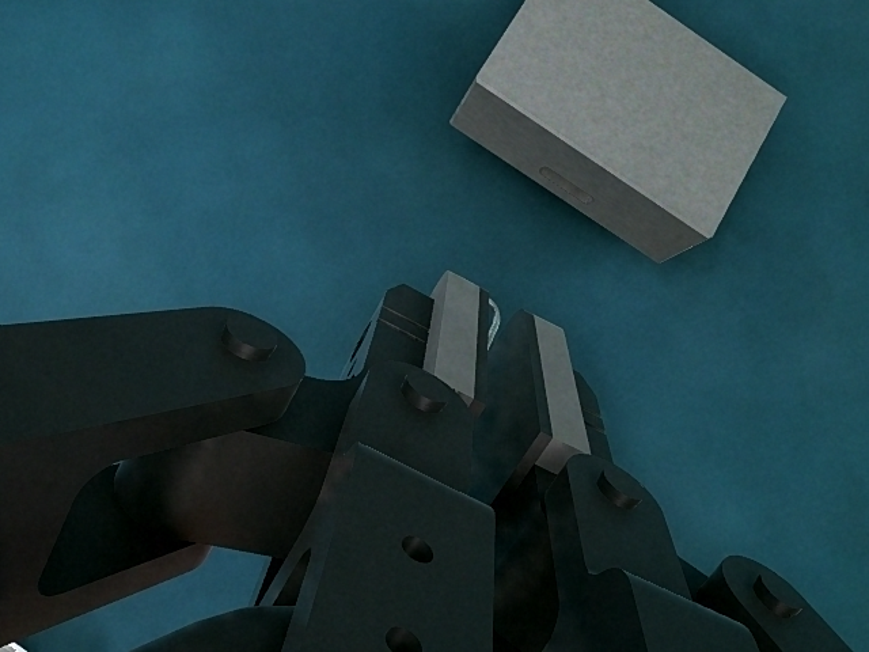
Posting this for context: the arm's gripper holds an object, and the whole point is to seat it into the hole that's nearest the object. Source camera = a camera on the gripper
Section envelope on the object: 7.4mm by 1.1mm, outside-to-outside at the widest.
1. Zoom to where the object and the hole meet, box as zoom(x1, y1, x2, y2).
zoom(400, 80, 650, 330)
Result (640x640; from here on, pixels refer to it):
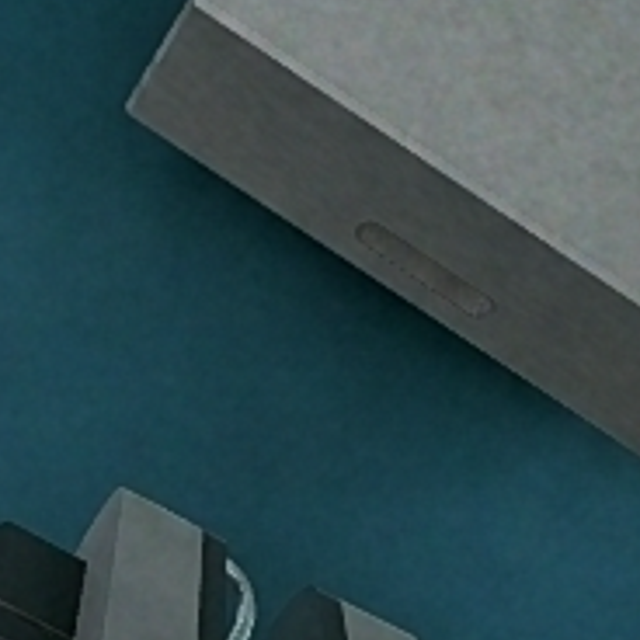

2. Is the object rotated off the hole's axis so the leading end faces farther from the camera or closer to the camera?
farther

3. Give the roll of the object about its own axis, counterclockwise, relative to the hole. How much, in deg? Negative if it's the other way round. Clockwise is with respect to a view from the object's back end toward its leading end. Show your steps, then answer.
Across its leading end, its midline runs from [182, 532] to [260, 577]
Matched to the hole, that would run from [181, 532] to [261, 577]
So it's rolled about 2° clockwise
Final answer: -2

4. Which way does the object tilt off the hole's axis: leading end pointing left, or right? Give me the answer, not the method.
left
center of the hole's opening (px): [425, 270]
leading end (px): [221, 555]
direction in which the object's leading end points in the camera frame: [0.39, -0.82, 0.42]
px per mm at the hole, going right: 15.0
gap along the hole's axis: 24.6 mm
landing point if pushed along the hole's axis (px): [402, 253]
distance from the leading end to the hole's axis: 2.0 mm
